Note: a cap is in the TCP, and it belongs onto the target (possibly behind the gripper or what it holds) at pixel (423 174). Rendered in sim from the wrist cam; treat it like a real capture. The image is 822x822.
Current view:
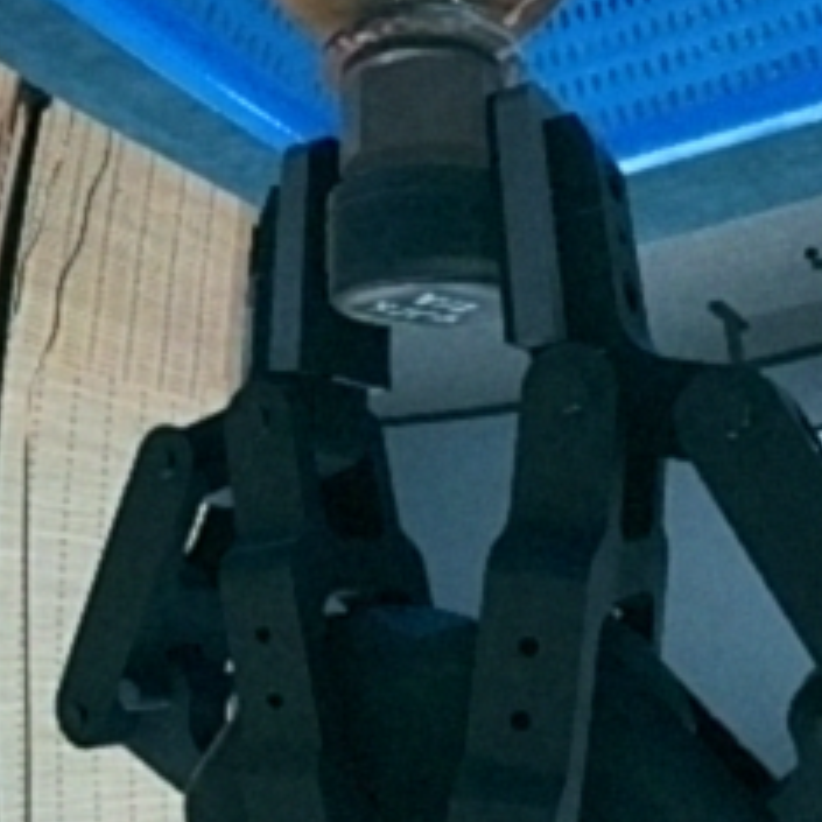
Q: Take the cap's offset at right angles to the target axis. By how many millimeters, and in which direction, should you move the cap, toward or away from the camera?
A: 3.3 mm toward the camera

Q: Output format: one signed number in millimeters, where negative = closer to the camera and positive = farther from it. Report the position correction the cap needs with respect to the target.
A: -3.3

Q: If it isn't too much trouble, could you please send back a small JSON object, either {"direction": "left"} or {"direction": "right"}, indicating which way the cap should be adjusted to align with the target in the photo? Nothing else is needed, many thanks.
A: {"direction": "left"}

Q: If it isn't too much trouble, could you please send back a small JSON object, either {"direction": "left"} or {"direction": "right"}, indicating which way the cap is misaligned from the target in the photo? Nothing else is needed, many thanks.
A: {"direction": "right"}

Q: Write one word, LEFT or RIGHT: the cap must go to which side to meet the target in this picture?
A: LEFT
